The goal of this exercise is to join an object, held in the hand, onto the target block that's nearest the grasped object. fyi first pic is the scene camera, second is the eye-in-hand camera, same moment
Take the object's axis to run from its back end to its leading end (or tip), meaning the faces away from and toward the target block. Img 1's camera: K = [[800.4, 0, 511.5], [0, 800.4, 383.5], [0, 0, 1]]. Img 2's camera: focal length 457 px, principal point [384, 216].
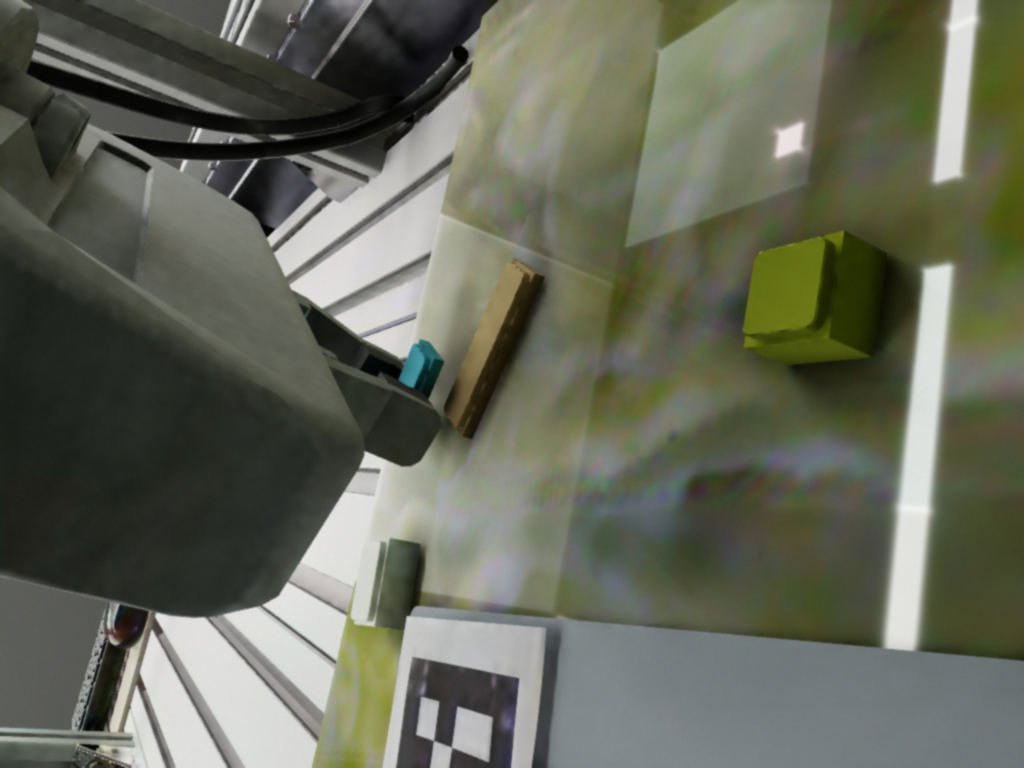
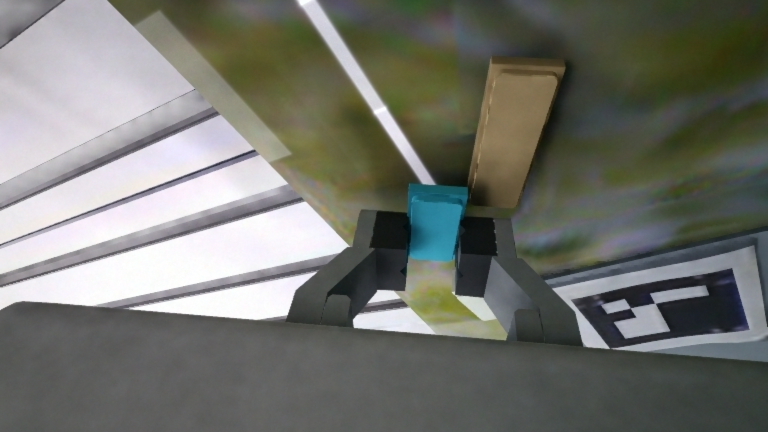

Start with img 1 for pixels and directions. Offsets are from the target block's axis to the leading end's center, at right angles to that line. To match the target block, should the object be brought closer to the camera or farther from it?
Closer

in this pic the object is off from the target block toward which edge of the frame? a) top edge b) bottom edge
b

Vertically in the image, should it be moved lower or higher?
Higher

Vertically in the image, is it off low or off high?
Low
